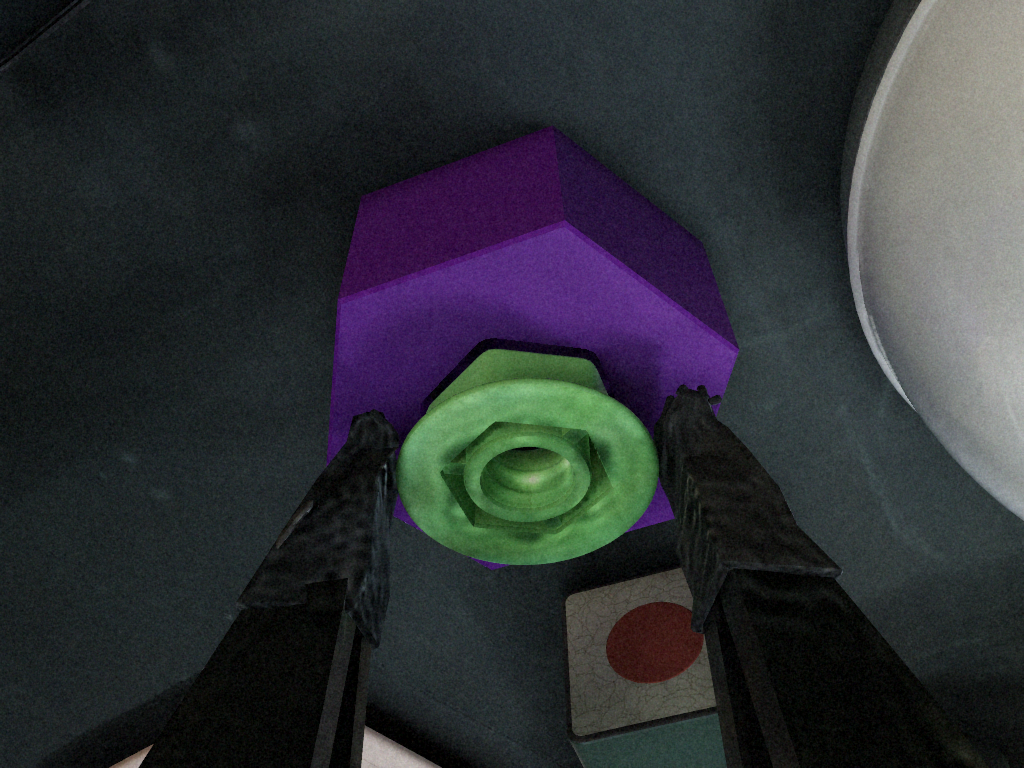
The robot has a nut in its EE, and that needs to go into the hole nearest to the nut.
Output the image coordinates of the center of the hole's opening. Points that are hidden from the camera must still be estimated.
(523, 419)
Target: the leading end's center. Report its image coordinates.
(524, 416)
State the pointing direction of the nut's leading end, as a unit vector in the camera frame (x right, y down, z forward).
[-0.02, -0.66, 0.75]
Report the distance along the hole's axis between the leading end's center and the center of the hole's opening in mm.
3.1 mm
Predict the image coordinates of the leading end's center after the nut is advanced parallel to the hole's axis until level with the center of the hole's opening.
(524, 403)
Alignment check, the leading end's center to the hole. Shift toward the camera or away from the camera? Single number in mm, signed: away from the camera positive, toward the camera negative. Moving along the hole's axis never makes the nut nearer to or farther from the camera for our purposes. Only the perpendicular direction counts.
3.0
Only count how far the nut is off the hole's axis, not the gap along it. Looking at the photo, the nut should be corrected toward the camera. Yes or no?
No
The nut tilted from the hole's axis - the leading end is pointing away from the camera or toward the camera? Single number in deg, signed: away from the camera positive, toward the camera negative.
-5
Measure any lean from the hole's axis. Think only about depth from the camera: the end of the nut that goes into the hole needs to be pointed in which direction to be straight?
Away from the camera
